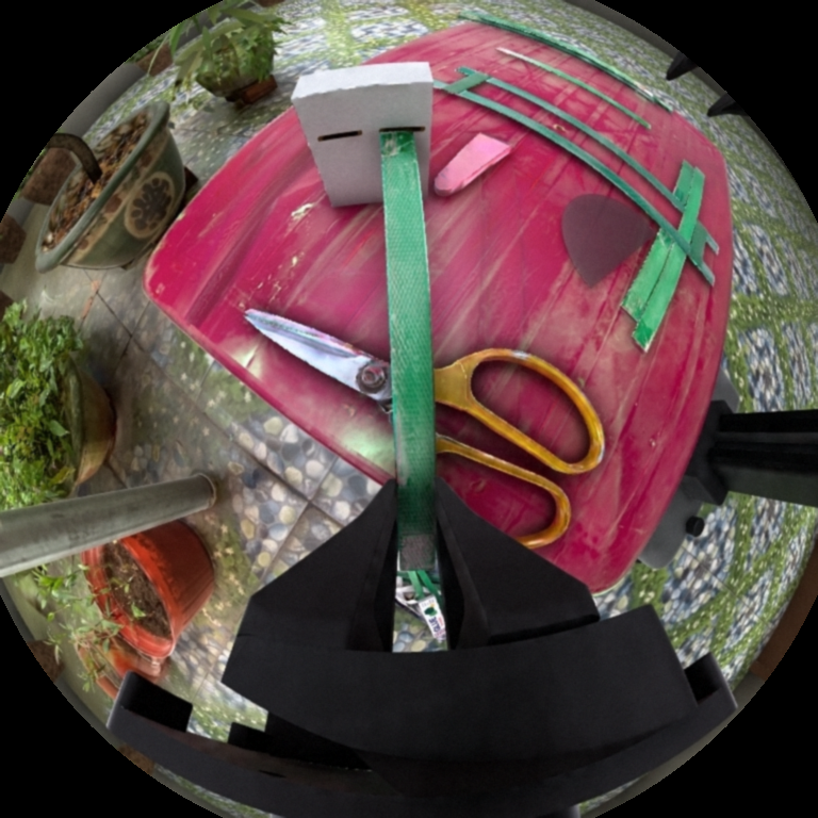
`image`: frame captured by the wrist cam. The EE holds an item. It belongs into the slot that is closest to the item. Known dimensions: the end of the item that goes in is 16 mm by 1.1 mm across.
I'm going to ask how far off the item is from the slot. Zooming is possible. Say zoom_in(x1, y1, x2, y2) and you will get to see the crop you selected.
zoom_in(350, 100, 460, 210)
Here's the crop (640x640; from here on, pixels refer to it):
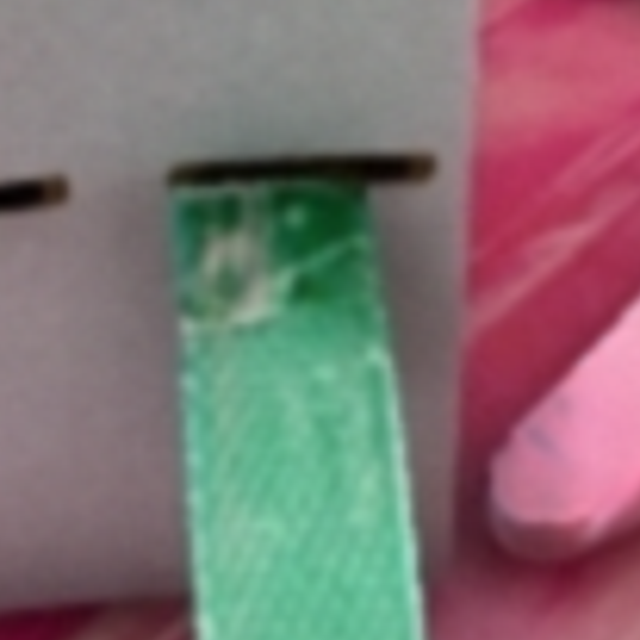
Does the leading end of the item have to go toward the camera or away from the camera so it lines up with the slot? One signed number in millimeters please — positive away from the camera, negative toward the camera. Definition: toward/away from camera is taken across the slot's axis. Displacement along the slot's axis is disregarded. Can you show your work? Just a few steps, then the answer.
Leading end at [269, 186], slot at [301, 171]
Gap along the axis ≈ 1.5 mm
Pushed straight in, it lands at [269, 177]
Its miss has a component of 4.0 px away from the camera
Scale that way ≈ 8.82 px/mm
Offset = 4.0 / 8.82 = 0.5 mm
Answer: -0.5
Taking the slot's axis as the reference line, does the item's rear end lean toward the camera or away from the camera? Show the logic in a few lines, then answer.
Leading end at [269, 186]
30 mm back along its center line: [282, 443]
If it were straight, that would be at [279, 412]
The difference has a component of 33.5 px away from the camera
At about 9.1 px/mm, that's 33.5 / 9.1 = 3.7 mm
Its rear end leans asin(3.7 / 30) = 7° that way, so its leading end points toward the camera
Answer: Away
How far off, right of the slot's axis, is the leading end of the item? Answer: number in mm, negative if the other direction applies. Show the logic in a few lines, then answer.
Leading end at [269, 186], slot at [301, 171]
Gap along the axis ≈ 1.5 mm
Pushed straight in, it lands at [269, 177]
Its miss has a component of 32.1 px left
Scale that way ≈ 12.49 px/mm
Offset = 32.1 / 12.49 = 2.6 mm
Answer: -2.6
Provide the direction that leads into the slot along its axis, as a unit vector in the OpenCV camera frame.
[-0.04, -1.00, 0.04]
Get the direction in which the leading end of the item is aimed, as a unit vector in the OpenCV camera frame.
[-0.05, -1.00, -0.08]
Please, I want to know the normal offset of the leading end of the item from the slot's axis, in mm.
2.6 mm
